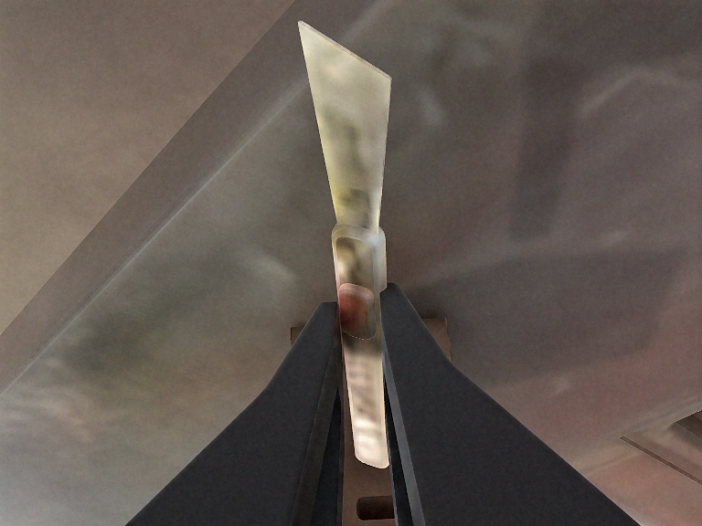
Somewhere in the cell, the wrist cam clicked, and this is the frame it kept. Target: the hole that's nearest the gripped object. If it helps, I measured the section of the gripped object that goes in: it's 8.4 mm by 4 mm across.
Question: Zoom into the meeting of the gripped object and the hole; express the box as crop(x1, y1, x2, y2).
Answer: crop(300, 336, 490, 526)
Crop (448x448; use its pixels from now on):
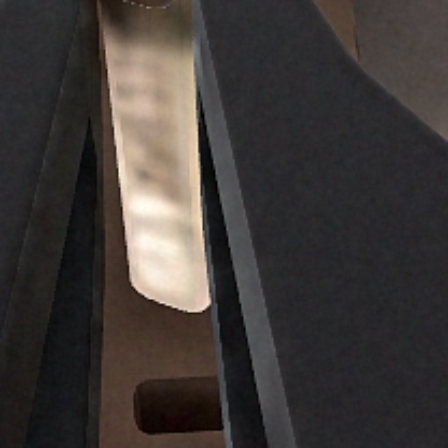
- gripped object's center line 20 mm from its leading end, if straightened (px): [167, 185]
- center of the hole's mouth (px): [183, 404]
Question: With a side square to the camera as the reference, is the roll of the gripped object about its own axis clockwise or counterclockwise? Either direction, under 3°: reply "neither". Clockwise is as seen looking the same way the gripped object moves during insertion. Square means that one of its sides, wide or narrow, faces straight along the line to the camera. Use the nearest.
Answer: clockwise
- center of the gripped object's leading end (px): [175, 292]
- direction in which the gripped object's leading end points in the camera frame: [0.06, 0.67, 0.74]
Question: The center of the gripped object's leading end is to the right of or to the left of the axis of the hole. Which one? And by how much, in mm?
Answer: 0 mm
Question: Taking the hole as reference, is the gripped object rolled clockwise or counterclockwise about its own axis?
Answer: clockwise
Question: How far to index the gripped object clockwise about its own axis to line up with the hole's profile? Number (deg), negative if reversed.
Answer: -23
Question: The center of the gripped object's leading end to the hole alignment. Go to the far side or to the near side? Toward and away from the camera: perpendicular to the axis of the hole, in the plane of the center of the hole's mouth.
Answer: near side
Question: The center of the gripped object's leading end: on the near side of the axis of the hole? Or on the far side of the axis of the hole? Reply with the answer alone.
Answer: far side
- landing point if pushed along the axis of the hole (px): [179, 353]
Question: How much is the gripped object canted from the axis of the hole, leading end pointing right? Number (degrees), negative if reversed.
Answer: 0
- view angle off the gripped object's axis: 27°
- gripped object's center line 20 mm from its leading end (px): [167, 185]
